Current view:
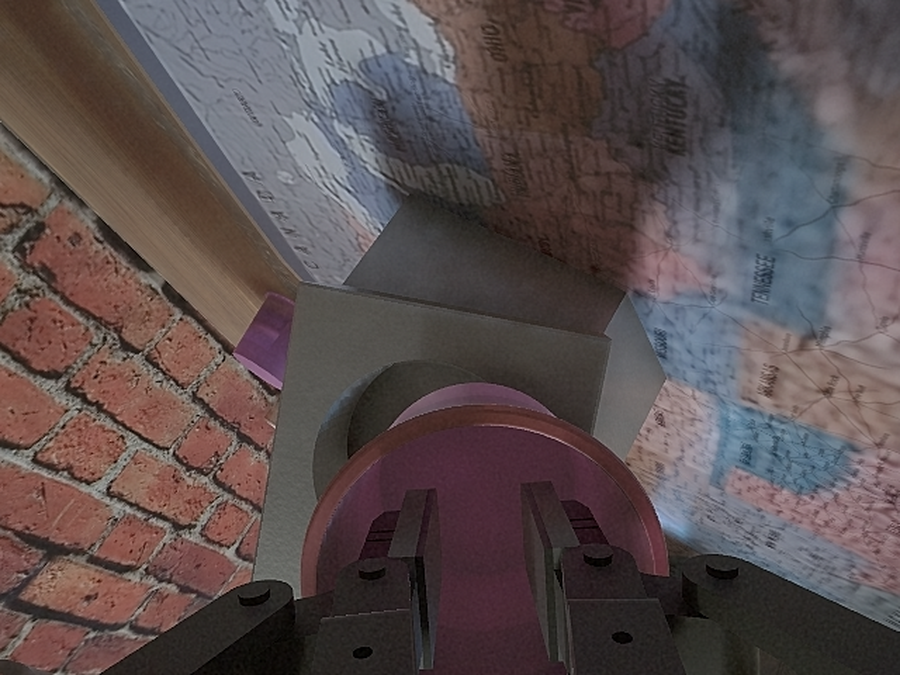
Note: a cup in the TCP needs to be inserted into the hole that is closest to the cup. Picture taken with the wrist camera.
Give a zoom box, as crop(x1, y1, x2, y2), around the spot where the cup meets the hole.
crop(260, 145, 790, 675)
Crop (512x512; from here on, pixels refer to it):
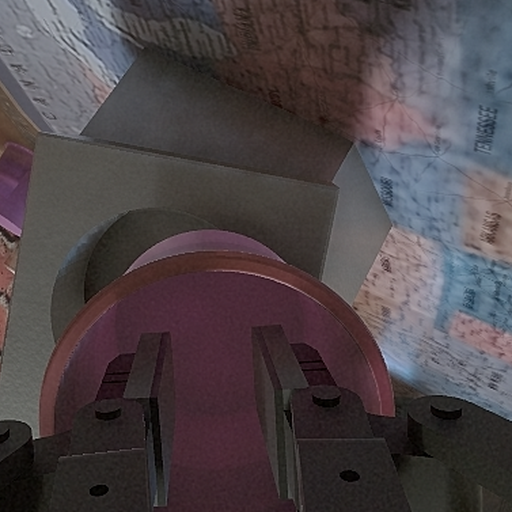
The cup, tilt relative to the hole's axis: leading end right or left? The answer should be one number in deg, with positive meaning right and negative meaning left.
-9
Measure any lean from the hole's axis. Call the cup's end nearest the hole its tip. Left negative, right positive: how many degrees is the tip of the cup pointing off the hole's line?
-9°
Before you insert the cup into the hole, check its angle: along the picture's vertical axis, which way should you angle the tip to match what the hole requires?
Down
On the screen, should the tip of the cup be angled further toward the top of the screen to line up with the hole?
No
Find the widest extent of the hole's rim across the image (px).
223
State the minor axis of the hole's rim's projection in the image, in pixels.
212
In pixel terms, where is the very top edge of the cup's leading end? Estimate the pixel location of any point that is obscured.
[209, 228]
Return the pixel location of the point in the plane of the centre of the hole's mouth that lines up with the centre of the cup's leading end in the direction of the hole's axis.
[212, 318]
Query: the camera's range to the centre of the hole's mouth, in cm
19.6 cm
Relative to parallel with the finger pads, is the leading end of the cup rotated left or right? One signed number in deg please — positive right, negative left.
0
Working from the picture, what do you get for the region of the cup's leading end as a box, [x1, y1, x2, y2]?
[110, 229, 308, 417]
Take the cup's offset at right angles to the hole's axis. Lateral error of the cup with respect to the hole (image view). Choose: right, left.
Right
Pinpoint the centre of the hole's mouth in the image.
[155, 318]
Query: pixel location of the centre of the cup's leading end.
[208, 325]
